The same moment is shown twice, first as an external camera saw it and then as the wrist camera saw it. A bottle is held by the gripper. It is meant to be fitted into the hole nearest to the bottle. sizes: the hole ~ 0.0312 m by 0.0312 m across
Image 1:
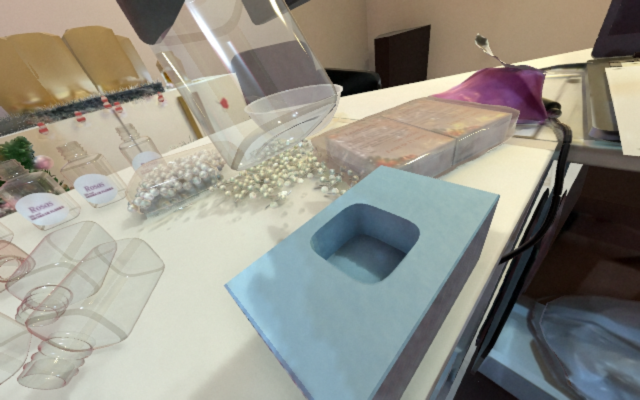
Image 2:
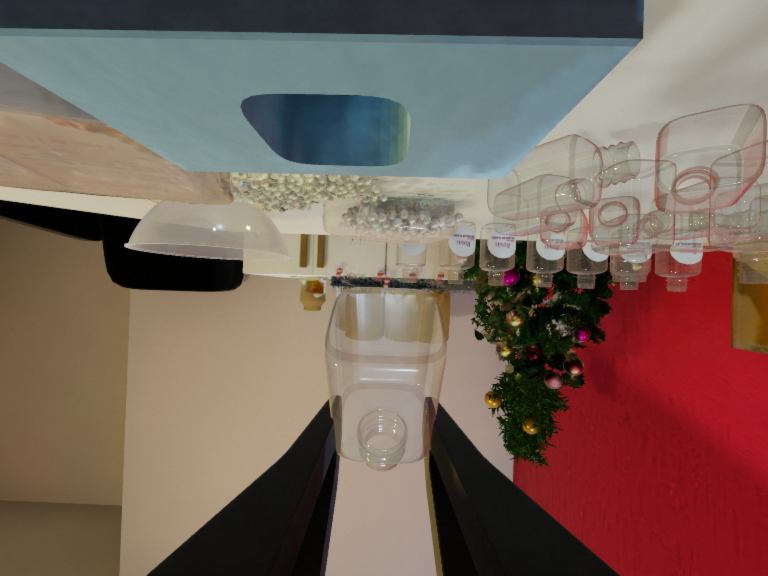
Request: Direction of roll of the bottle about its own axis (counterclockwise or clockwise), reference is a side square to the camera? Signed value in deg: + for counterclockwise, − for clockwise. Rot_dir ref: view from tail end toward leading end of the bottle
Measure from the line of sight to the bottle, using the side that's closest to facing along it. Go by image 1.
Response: 30

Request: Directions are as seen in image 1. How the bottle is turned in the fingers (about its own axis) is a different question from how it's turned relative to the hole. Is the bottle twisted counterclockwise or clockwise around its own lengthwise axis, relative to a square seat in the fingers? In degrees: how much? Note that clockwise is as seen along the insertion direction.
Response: 1° counterclockwise

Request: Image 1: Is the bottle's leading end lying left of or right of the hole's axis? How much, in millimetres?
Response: 17.4 mm left

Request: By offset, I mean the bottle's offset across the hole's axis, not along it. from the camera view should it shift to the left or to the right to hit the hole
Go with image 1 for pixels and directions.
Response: to the right

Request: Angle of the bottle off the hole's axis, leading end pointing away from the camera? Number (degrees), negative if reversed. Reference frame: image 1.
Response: -28

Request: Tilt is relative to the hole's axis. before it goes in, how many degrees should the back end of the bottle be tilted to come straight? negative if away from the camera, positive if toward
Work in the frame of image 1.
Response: +28°

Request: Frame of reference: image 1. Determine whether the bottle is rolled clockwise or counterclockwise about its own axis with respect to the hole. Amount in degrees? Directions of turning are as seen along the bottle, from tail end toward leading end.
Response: 1° clockwise

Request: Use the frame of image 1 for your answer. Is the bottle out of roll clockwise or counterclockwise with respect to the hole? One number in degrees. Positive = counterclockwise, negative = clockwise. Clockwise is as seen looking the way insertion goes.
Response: -1

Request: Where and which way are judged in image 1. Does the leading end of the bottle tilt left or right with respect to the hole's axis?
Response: Right

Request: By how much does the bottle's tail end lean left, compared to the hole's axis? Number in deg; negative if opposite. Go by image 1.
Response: 21

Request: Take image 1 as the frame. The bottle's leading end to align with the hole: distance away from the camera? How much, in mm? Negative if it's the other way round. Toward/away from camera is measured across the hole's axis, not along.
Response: -2.0

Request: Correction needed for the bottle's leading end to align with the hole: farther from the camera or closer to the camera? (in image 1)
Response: Closer
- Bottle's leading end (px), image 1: (286, 141)
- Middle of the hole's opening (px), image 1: (363, 235)
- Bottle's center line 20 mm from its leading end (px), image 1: (243, 73)
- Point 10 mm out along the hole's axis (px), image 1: (360, 213)
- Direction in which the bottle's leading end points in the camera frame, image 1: [0.53, 0.84, 0.10]
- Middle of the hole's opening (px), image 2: (334, 137)
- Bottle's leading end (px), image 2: (386, 315)
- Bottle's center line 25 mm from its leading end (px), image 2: (384, 383)
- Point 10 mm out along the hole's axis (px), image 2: (332, 185)
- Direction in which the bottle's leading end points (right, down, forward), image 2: [0.03, -0.83, -0.56]
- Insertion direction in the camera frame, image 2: [0.03, -1.00, 0.01]
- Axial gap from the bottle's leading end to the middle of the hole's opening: 37.6 mm
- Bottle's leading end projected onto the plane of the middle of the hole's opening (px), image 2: (391, 162)
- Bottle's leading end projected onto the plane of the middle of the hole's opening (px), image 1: (313, 240)

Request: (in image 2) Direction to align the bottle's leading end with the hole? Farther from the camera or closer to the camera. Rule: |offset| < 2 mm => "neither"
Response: Closer
